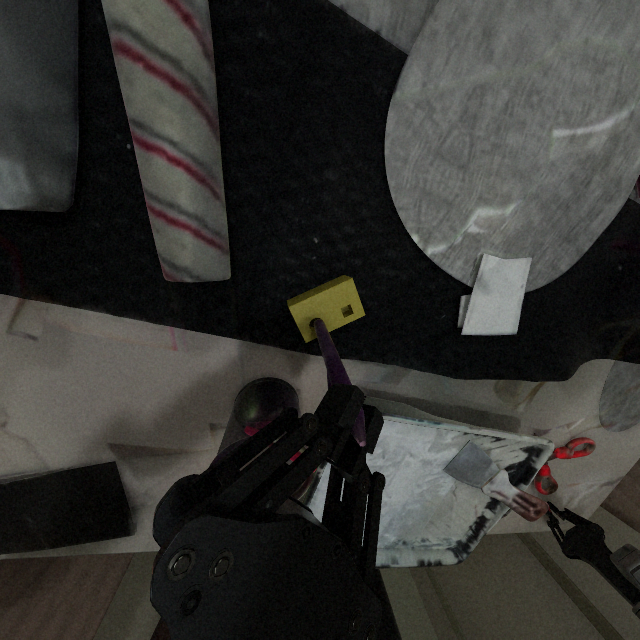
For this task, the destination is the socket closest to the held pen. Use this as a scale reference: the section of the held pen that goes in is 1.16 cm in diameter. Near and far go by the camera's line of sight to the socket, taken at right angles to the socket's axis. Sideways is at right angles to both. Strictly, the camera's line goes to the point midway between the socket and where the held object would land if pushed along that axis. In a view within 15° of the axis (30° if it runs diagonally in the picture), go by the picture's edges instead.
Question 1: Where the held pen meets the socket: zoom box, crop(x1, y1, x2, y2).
crop(280, 270, 380, 370)
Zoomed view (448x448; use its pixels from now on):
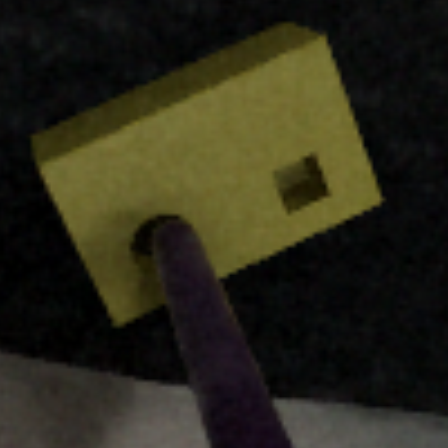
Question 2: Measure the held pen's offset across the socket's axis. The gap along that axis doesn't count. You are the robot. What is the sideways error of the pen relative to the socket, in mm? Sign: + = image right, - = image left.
+2.7 mm
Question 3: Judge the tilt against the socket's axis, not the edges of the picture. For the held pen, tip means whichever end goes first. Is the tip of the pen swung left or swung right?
It's swung right.
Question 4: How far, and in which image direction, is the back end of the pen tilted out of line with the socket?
4.2° to the left
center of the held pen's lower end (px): (174, 239)
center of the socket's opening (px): (165, 247)
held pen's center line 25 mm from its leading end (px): (188, 282)
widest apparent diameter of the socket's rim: 70 px
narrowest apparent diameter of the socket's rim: 64 px
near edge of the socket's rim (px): (148, 218)
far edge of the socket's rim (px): (180, 275)
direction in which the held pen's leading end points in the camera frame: [-0.12, -0.34, 0.93]
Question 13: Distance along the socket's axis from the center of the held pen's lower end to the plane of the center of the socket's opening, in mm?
Can't tell exactly from this far: probably 0 to 18 mm. A closer look would help.
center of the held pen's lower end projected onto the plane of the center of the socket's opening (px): (172, 237)
